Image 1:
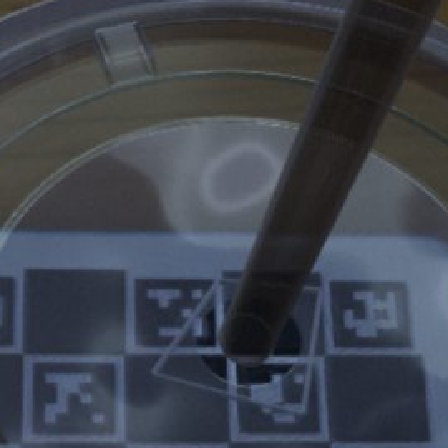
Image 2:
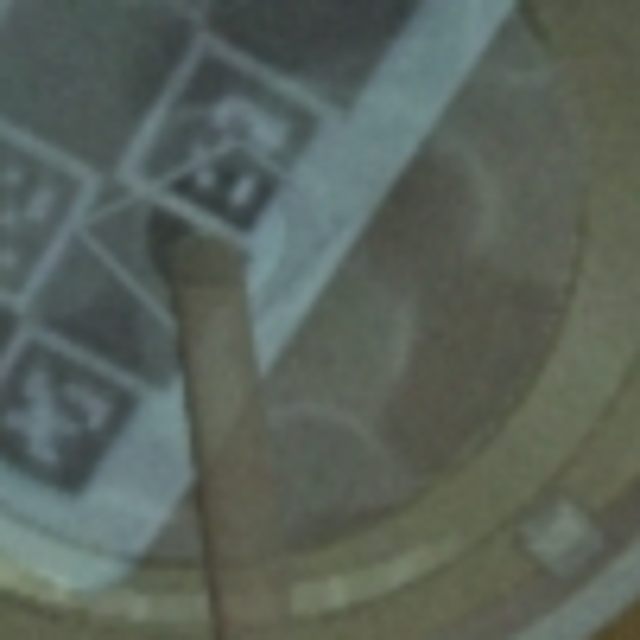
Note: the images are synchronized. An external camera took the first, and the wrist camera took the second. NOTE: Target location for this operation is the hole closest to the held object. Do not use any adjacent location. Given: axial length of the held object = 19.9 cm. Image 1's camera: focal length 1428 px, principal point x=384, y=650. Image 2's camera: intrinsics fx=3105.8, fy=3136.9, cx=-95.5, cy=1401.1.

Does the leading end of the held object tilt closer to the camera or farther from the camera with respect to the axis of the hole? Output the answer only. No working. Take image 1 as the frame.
Farther

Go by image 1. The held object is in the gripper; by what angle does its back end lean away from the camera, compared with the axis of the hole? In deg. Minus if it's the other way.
-9

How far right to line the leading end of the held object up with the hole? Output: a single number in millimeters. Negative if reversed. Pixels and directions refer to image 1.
0.1

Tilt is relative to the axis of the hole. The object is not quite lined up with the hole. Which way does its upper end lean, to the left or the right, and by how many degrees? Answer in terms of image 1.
To the right, 9°

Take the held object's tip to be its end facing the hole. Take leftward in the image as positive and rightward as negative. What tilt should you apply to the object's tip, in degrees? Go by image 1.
-9°

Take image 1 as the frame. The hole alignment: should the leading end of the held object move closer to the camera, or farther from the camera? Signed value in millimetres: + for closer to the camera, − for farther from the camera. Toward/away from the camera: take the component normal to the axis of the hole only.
0.2
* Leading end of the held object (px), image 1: x=246, y=340
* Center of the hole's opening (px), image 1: x=246, y=349
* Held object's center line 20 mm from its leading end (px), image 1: x=285, y=249
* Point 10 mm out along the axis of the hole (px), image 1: x=249, y=292
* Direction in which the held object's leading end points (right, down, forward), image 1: [-0.27, 0.21, 0.94]
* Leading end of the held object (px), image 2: x=205, y=261
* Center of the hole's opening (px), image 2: x=203, y=255
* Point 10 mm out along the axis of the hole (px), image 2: x=210, y=317
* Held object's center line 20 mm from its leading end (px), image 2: x=228, y=438
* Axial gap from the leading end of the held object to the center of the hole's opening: 1.3 mm
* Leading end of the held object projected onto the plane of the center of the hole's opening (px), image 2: x=204, y=253
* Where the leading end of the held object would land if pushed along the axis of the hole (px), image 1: x=245, y=347

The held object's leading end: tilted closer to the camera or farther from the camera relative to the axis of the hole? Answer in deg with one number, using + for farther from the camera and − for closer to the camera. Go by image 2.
-13

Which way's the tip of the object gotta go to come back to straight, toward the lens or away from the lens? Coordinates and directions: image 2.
Away
